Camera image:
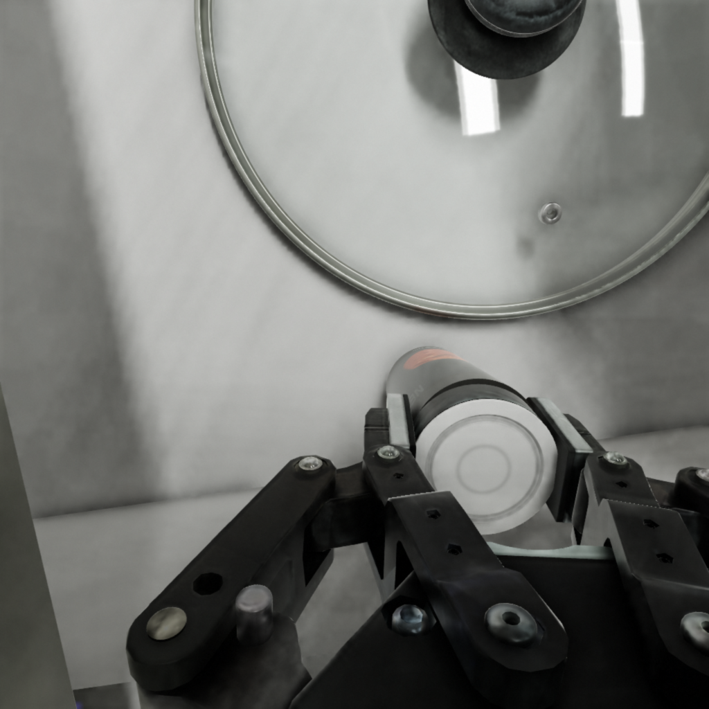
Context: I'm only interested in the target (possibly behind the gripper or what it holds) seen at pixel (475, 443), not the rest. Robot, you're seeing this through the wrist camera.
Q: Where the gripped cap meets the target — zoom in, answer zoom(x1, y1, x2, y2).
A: zoom(380, 300, 640, 560)
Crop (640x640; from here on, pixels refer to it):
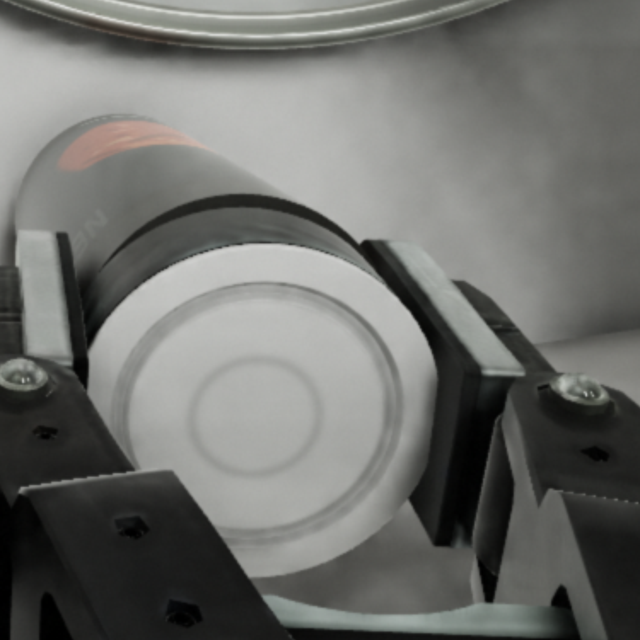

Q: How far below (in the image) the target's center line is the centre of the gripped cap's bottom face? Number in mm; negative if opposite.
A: 0

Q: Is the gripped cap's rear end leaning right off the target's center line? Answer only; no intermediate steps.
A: no

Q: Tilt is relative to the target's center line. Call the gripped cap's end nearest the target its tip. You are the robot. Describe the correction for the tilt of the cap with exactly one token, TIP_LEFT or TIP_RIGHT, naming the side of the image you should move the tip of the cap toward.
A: TIP_LEFT

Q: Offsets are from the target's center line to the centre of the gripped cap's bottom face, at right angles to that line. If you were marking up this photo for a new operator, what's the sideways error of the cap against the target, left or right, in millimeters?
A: Left, 2 mm

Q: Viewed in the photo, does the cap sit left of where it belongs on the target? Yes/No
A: Yes

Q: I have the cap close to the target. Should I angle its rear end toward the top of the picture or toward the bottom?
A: Top

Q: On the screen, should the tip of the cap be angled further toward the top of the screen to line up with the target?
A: No

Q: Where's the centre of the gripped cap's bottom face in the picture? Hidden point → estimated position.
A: (231, 367)

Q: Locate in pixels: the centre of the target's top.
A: (236, 354)

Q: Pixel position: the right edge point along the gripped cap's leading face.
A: (401, 369)

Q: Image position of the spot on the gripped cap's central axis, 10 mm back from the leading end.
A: (249, 406)

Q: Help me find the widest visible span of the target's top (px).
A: 329 px

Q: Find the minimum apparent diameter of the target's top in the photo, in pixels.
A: 310 px

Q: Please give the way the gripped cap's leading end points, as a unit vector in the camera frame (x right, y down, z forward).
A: [0.02, -0.25, 0.97]

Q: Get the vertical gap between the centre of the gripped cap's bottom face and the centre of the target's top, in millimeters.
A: 4 mm

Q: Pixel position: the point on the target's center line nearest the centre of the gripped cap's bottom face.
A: (245, 365)

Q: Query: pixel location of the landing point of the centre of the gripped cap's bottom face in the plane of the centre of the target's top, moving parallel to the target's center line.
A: (222, 356)
